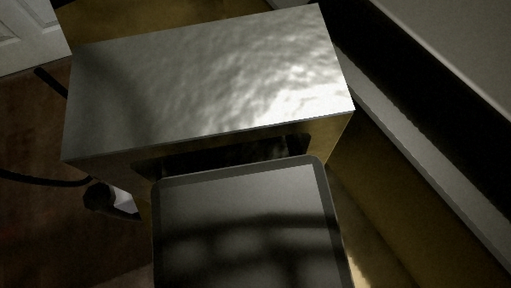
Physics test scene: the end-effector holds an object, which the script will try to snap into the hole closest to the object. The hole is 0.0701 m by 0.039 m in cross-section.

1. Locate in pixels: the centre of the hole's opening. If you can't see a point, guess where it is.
(225, 163)
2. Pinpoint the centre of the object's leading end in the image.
(237, 172)
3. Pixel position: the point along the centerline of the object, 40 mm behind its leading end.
(253, 278)
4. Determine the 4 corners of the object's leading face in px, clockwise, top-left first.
(149, 177), (318, 149), (306, 169), (174, 190)
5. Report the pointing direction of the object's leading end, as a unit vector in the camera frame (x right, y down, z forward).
[-0.15, -0.93, 0.35]
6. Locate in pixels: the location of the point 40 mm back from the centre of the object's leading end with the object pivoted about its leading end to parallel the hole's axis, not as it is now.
(253, 279)
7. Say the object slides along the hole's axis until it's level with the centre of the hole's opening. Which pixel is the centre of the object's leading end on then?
(235, 161)
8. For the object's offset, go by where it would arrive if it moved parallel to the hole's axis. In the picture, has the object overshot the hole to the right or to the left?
It has overshot to the right.
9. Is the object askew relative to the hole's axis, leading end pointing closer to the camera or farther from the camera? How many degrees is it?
Closer, 4 degrees
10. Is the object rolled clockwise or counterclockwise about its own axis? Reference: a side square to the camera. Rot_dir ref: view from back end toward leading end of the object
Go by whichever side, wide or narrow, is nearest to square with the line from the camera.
Counterclockwise
